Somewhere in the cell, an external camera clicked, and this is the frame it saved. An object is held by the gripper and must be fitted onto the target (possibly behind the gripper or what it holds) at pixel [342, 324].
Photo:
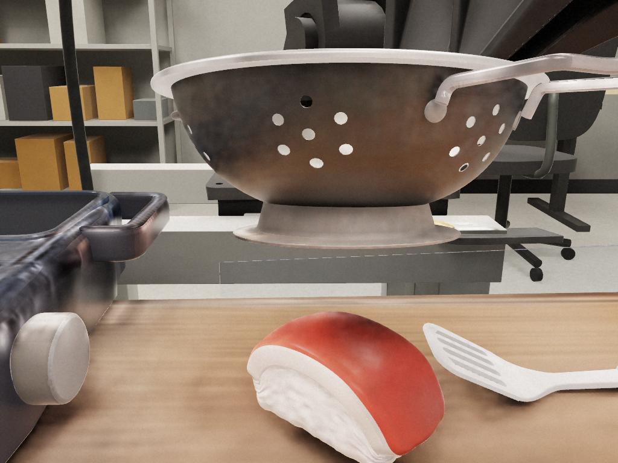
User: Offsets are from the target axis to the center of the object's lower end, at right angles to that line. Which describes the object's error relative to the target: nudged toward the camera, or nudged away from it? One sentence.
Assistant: It's nudged toward the camera.
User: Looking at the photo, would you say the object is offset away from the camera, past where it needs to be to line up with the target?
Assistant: No
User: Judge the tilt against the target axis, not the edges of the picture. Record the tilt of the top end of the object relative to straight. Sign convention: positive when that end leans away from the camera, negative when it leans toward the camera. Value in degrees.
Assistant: 10°
